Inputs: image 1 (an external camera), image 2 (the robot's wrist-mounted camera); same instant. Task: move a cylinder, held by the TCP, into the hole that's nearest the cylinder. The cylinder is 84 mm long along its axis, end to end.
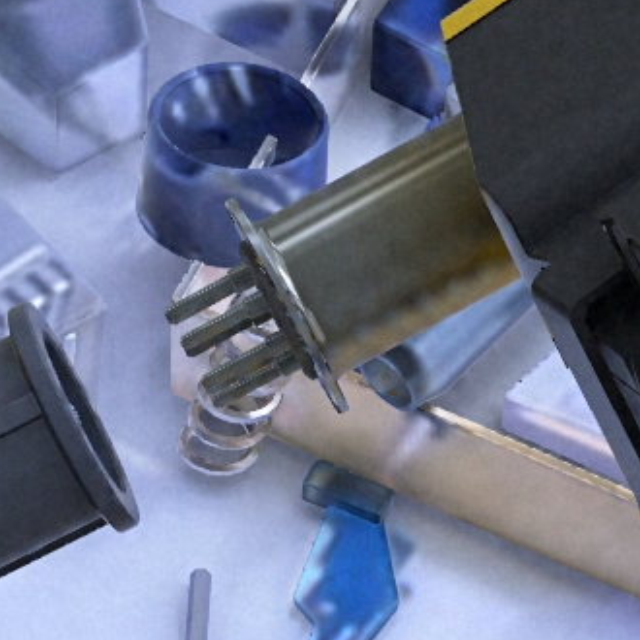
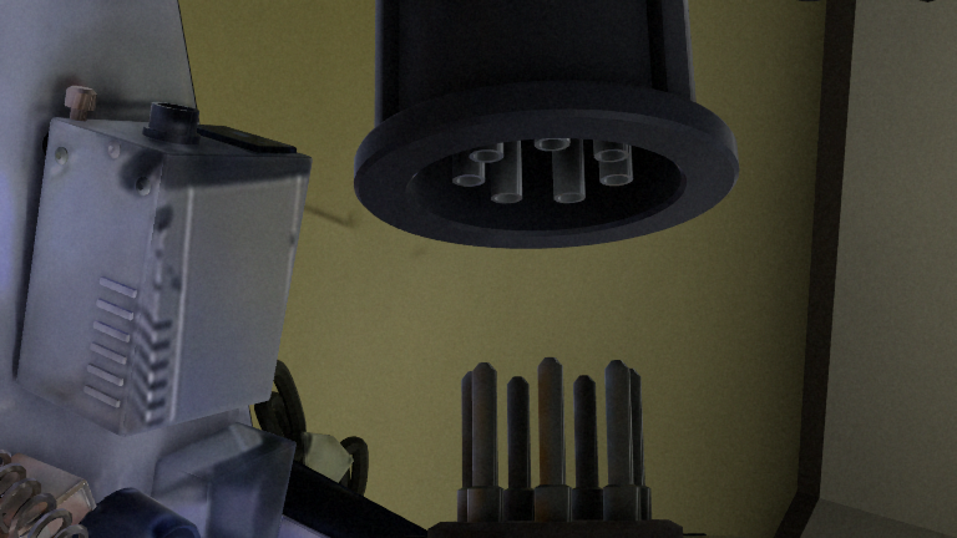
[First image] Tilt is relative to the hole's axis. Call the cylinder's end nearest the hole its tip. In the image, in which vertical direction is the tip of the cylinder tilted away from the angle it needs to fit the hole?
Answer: Down
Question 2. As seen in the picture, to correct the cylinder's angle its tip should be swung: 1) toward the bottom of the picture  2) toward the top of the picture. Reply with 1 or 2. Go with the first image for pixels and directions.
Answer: 2
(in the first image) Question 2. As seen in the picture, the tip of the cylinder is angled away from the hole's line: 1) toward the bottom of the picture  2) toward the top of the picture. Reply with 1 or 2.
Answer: 1
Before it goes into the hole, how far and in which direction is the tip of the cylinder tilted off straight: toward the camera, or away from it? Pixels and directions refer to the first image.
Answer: 4° toward the camera
